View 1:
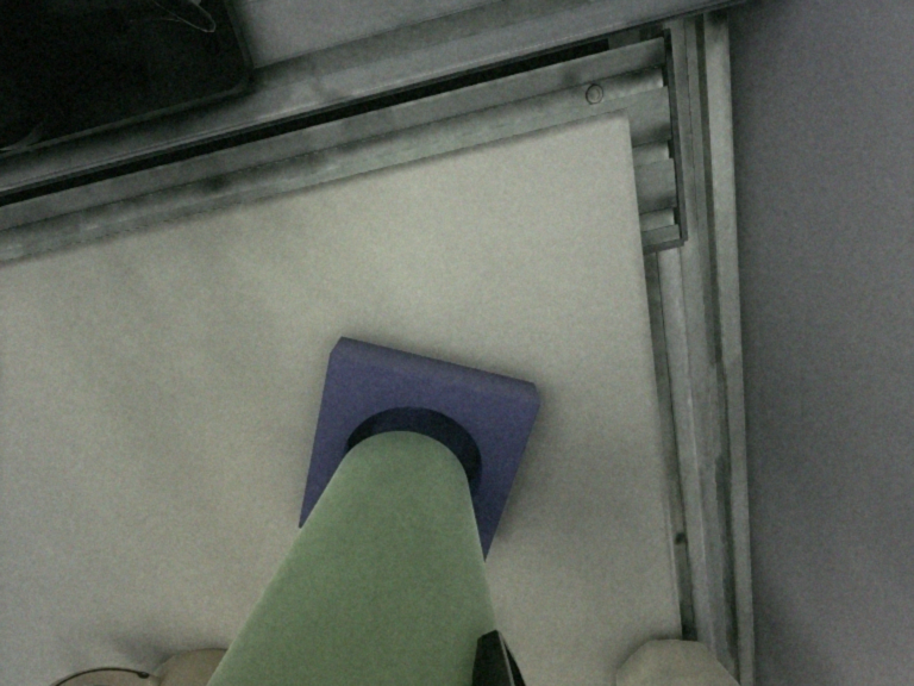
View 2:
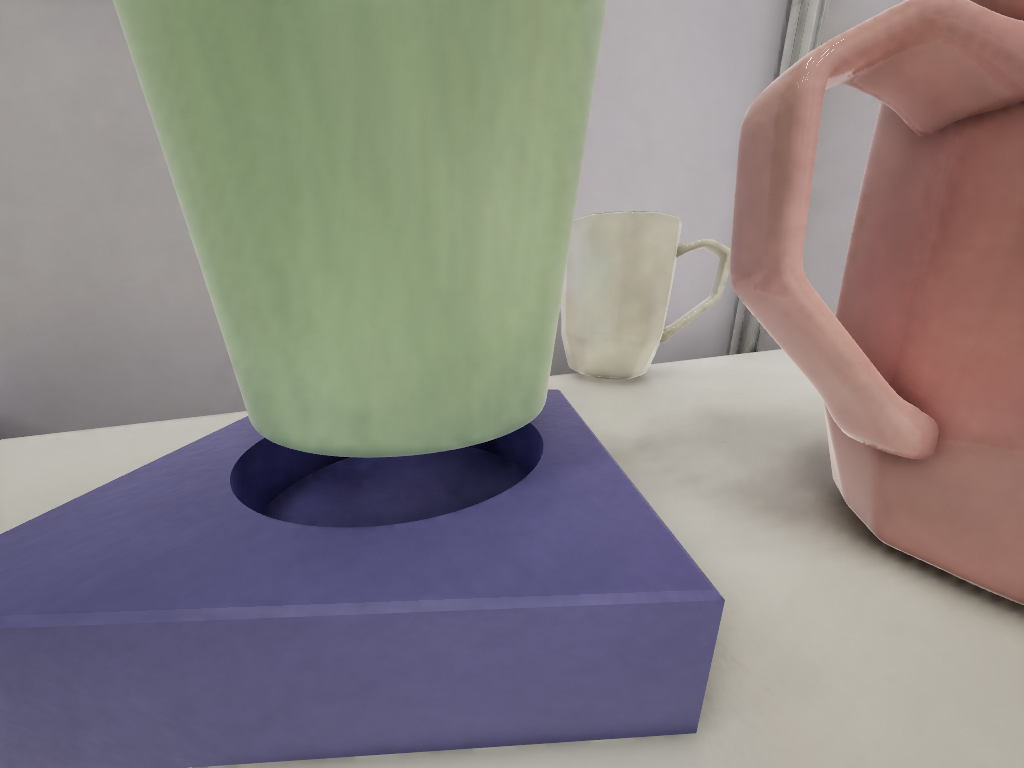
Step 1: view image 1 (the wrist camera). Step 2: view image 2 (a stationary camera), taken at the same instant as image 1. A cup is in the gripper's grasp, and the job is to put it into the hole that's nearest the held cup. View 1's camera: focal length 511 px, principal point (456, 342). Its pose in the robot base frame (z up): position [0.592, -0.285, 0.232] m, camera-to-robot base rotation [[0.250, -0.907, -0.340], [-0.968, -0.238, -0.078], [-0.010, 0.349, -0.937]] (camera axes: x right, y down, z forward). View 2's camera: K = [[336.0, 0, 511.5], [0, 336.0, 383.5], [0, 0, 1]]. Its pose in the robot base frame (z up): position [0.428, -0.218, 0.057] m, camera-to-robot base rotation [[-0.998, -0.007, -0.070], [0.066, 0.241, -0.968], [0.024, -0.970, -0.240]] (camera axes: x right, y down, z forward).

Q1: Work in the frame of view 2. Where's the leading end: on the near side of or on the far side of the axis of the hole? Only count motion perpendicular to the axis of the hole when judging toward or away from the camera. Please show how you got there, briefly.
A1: View 2: leading end at (414, 403), hole at (406, 438)
View 1: leading end at (402, 486), hole at (411, 469)
Let g be the gap along the axis, d the offset away from view 2's camera, and s the offset to the right in view 2
s ≈ 2.3 mm
In view 2 it looks 7.8 mm out along the axis: 0.92 g + 0.38 d - 0.01 s = 7.8
In view 1 it looks -3.0 mm across the axis (right is positive): 0.99 d + 0.15 s = -3.0
Solving: g = 9.9 mm, d = -3.4 mm
Answer: Near side
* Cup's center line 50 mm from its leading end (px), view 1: (388, 568)
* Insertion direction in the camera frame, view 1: [0.01, -0.35, 0.94]
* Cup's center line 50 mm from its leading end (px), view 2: (403, 163)
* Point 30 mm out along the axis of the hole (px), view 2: (399, 315)
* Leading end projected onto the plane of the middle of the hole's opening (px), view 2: (416, 442)
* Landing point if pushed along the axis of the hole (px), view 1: (404, 473)
